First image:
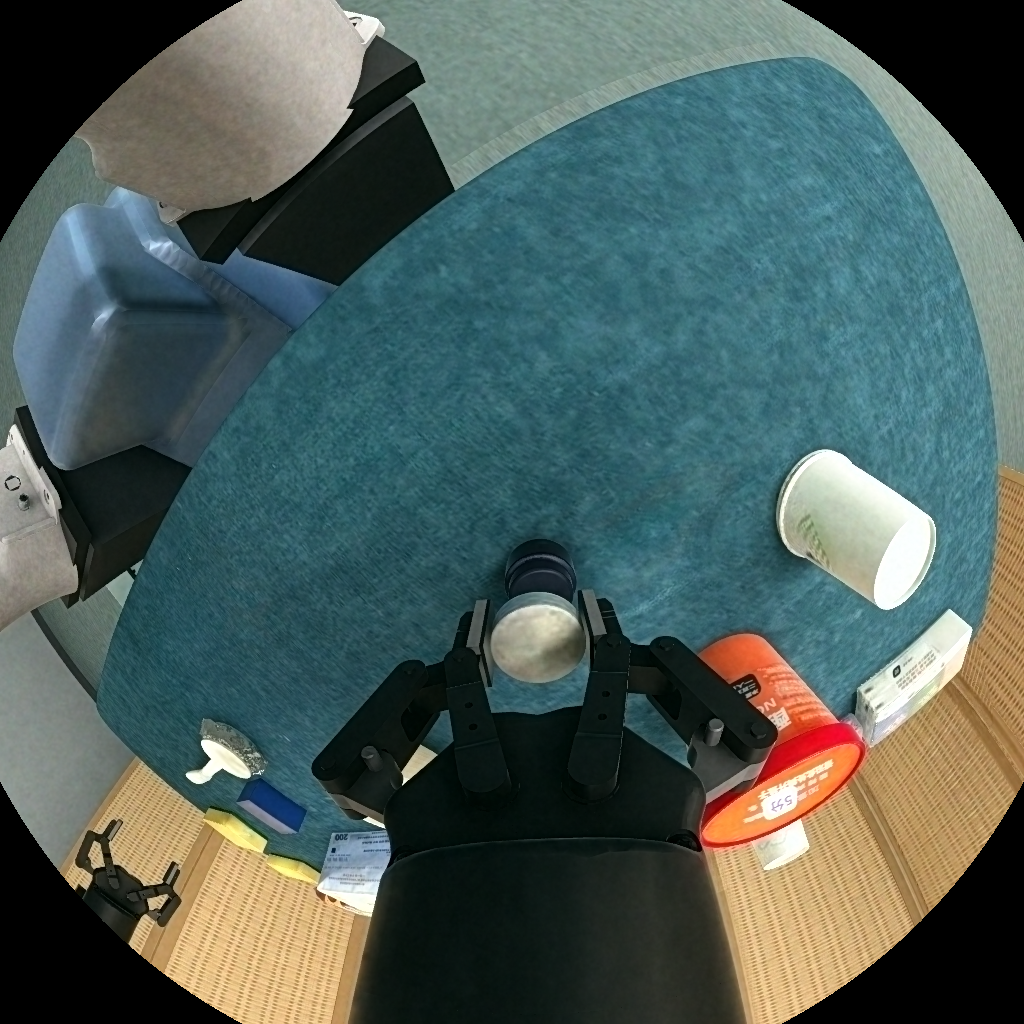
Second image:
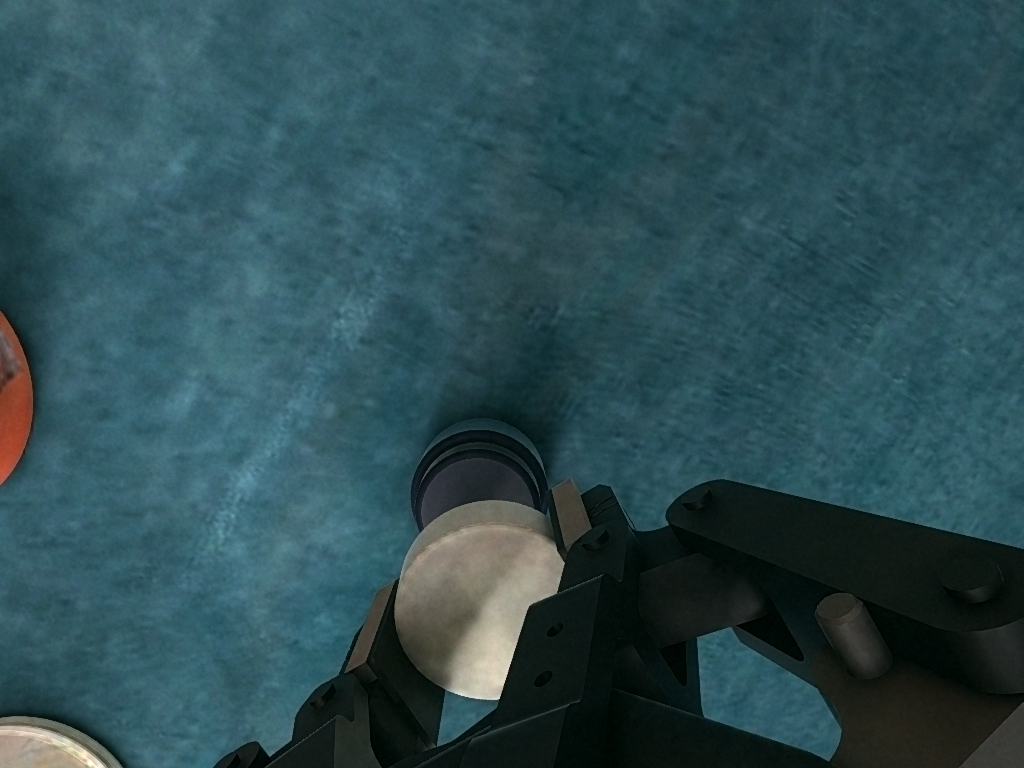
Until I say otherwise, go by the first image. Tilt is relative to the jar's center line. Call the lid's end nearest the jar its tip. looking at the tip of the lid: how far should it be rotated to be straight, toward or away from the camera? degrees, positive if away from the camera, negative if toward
-5°
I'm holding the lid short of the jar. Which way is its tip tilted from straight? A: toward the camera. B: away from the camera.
B
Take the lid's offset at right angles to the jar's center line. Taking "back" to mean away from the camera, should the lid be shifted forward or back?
back
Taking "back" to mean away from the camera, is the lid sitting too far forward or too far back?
too far forward
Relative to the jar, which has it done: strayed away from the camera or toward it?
toward
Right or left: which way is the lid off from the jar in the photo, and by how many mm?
Left, 2 mm
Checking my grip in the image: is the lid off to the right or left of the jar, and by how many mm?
Left, 2 mm
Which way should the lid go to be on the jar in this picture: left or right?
right
